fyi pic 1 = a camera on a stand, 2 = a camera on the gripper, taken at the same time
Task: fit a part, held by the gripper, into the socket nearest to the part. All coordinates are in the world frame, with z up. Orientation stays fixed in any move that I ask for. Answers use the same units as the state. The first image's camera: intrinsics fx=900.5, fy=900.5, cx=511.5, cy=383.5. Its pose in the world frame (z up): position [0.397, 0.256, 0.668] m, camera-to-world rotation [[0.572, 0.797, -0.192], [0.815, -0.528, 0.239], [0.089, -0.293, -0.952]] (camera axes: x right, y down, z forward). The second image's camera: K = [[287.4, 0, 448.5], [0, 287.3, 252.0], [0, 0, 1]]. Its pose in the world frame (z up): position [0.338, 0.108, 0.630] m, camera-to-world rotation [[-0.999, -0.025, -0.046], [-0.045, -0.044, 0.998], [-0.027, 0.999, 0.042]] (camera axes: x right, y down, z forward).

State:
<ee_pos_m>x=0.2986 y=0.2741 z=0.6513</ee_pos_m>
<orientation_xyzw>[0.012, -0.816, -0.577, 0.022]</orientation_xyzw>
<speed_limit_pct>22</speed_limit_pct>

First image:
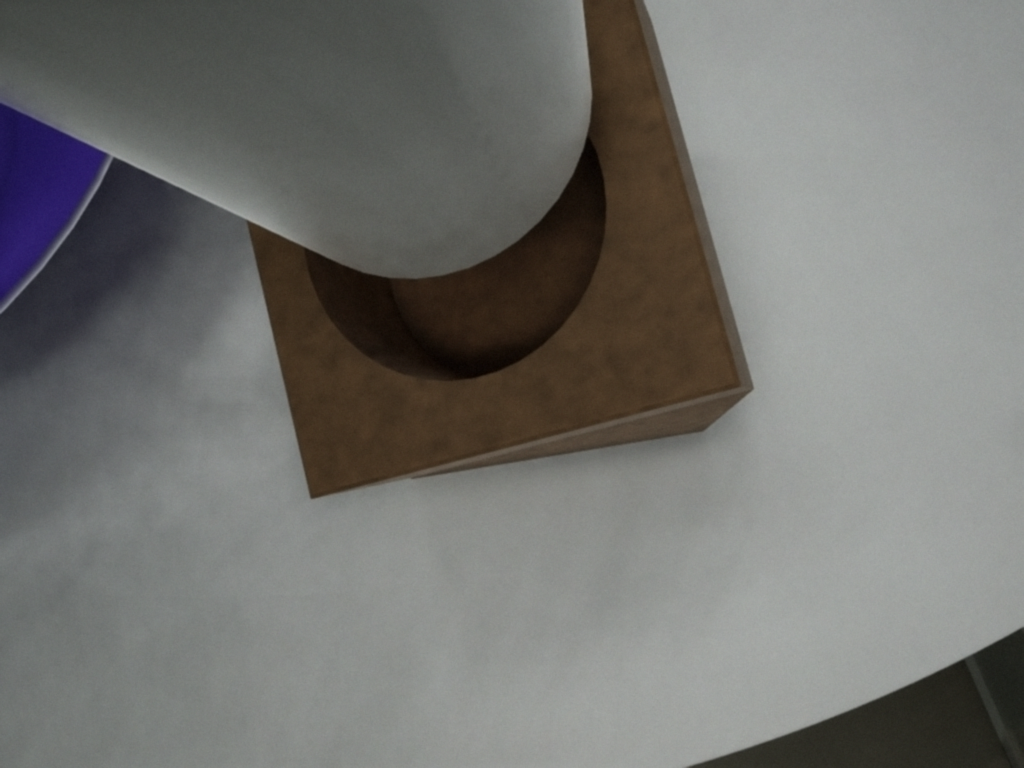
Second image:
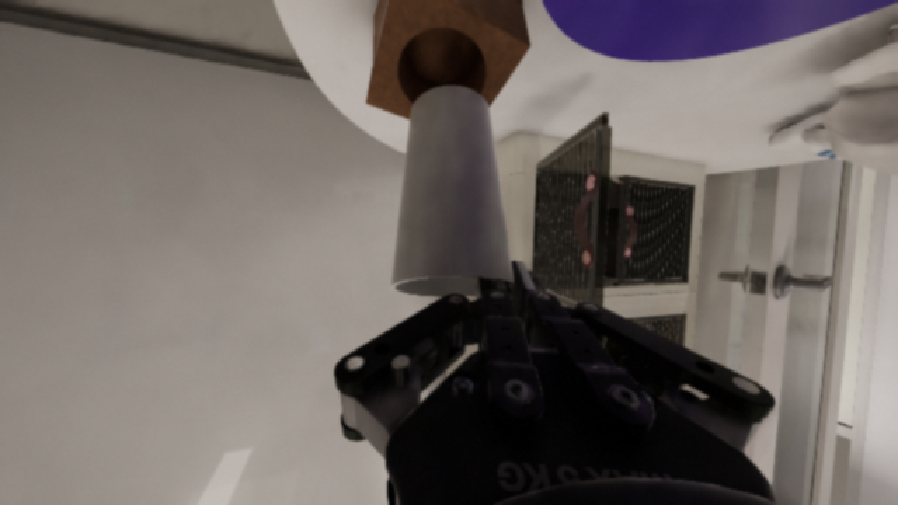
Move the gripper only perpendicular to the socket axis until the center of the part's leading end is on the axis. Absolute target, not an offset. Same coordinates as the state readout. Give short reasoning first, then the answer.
Now at x=0.2986 y=0.2741 z=0.6513
Move by x=0.0060 y=-0.0099 z=-0.0052
x: 0.2986 + 0.0060 = 0.3046
y: 0.2741 - 0.0099 = 0.2642
z: 0.6513 - 0.0052 = 0.6461
Final answer: x=0.3046 y=0.2642 z=0.6461
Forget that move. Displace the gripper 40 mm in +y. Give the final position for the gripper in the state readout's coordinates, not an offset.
x=0.2986 y=0.3141 z=0.6513
